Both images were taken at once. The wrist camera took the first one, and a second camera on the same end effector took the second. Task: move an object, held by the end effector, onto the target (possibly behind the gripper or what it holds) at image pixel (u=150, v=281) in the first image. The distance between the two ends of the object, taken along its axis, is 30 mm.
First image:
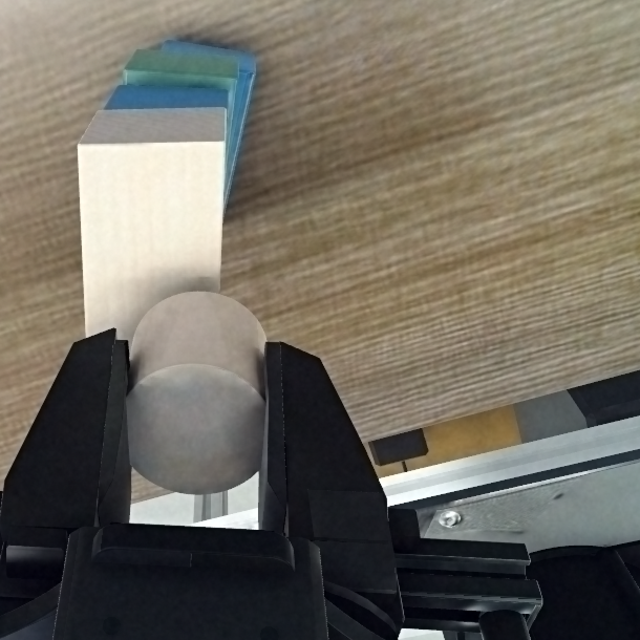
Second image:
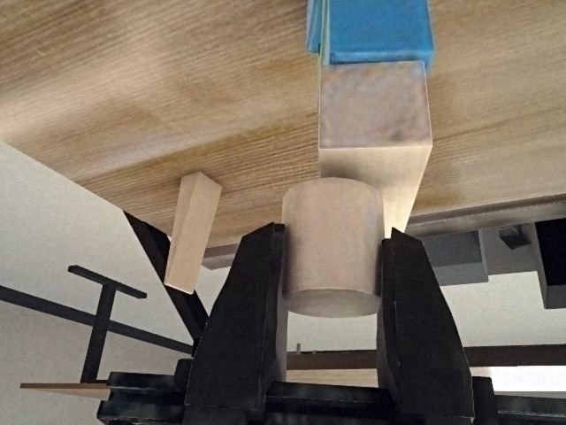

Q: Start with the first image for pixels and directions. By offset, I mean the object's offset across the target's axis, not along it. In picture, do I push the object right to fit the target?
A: No

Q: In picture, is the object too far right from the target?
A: Yes

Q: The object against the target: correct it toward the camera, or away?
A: toward the camera

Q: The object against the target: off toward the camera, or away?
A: away

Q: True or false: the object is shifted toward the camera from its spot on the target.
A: False
